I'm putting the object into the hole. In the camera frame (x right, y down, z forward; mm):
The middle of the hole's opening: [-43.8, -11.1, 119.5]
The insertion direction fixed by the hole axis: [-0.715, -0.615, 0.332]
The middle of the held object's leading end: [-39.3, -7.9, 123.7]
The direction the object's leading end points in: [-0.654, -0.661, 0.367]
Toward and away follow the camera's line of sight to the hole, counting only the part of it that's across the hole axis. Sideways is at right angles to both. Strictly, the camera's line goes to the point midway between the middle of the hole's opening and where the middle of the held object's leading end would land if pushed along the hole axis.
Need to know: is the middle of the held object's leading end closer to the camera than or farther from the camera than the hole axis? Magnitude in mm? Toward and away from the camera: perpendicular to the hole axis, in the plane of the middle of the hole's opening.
5.5 mm farther
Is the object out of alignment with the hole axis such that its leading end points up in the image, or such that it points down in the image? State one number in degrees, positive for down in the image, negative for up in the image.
-5
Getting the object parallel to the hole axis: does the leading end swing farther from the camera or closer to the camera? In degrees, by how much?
1 degree closer
